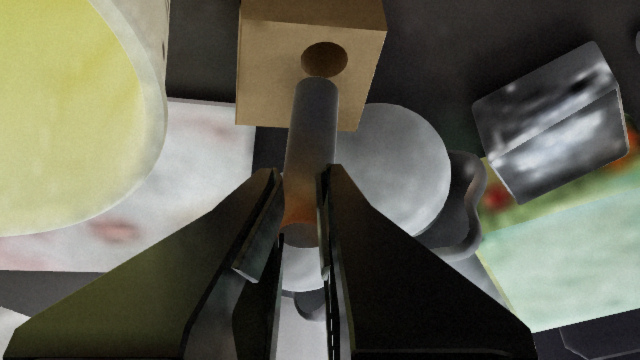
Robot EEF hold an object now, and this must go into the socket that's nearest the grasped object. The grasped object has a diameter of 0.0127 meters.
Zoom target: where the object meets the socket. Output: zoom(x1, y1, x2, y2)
zoom(210, 0, 480, 270)
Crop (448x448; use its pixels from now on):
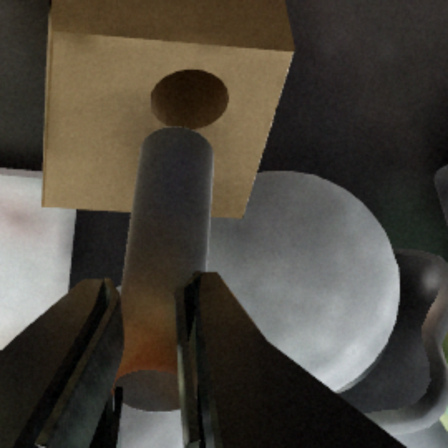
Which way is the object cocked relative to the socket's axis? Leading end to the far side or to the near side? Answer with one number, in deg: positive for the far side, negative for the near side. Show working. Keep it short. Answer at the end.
If it were straight, the object would be seen about 45° from end-on
It's seen about 44° from end-on
Its rear end leans 45 - 44 = 1° to the near side, so its leading end points to the far side
Answer: 1
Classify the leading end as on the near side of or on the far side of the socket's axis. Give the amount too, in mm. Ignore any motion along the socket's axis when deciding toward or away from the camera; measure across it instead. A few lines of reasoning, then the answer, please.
Leading end at (176, 152), socket at (189, 100)
Gap along the axis ≈ 9.6 mm
Pushed straight in, it lands at (173, 113)
Its miss has a component of 11.8 px to the far side
Scale that way ≈ 4.31 px/mm
Offset = 11.8 / 4.31 = 2.7 mm
Answer: 2.7 mm to the far side
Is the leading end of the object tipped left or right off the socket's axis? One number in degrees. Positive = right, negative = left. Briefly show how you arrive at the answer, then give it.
Leading end at (176, 152)
30 mm back along its center line: (163, 291)
If it were straight, that would be at (188, 292)
The difference has a component of 25.2 px left
At about 6.59 px/mm, that's 25.2 / 6.59 = 3.8 mm
Its rear end leans asin(3.8 / 30) = 7° that way, so its leading end points right
Answer: 7
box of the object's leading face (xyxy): [139, 124, 214, 178]
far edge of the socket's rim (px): (191, 129)
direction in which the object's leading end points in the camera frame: [0.07, -0.80, 0.60]
